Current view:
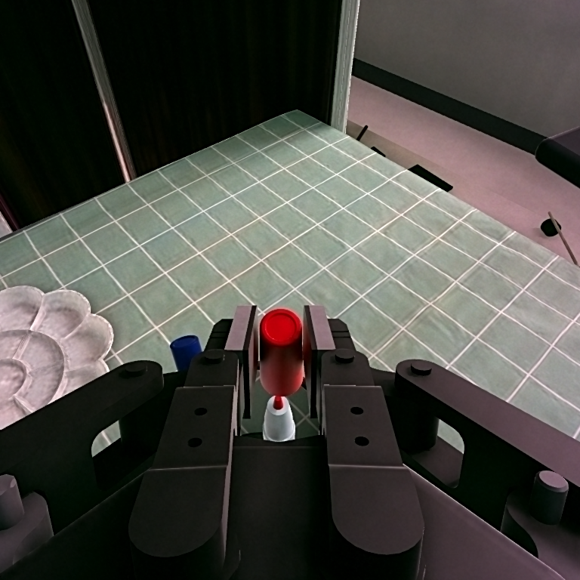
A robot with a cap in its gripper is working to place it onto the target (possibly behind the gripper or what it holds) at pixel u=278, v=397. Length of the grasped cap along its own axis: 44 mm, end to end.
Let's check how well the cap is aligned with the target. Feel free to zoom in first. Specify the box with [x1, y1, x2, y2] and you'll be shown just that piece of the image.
[190, 300, 330, 440]
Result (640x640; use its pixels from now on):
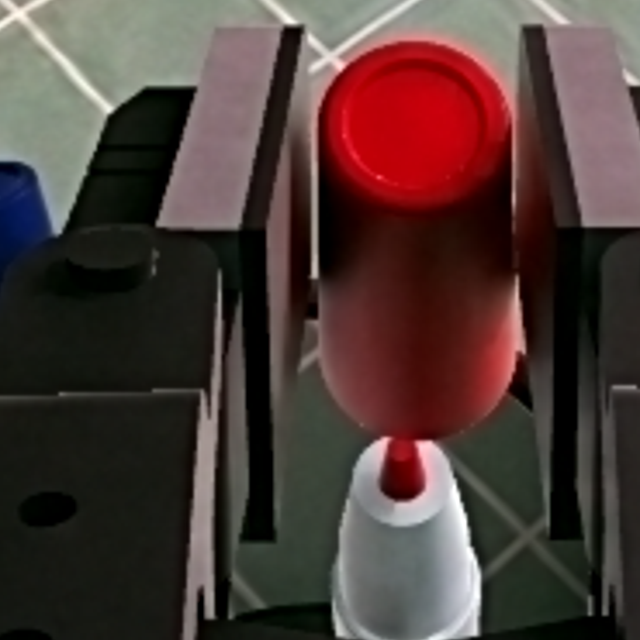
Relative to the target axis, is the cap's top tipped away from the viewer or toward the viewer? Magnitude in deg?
9.4 degrees toward
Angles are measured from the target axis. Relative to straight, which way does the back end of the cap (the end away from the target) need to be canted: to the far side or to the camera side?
Far side
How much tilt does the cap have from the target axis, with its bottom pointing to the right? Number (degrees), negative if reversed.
0.2
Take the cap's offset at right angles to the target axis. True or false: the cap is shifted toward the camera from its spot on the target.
True
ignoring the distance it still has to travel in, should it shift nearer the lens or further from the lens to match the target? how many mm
further from the lens, 4.1 mm
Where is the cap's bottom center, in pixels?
(417, 346)
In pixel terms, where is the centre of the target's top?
(402, 447)
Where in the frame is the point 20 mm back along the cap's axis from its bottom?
(416, 257)
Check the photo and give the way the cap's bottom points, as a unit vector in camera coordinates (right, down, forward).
[-0.01, 0.51, 0.86]
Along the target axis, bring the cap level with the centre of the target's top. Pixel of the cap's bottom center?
(419, 485)
